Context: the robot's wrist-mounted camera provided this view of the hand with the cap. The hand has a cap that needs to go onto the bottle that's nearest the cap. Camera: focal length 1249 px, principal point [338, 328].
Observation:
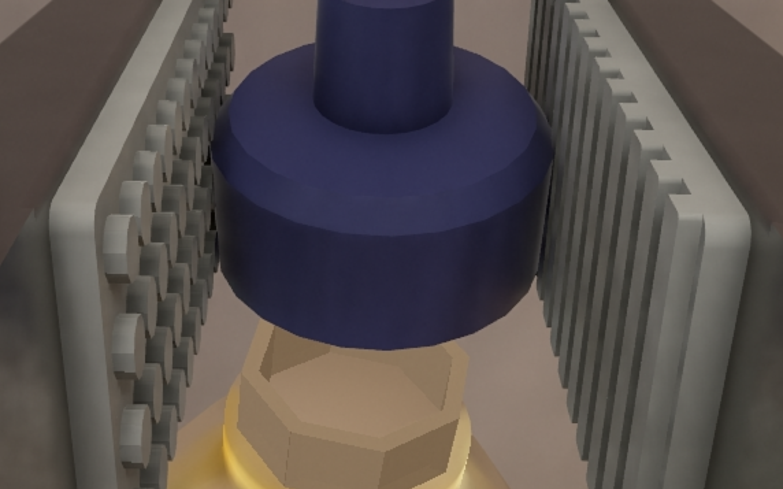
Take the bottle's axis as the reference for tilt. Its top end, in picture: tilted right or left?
left
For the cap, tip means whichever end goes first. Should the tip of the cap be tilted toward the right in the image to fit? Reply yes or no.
no
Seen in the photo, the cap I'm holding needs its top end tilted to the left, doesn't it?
No
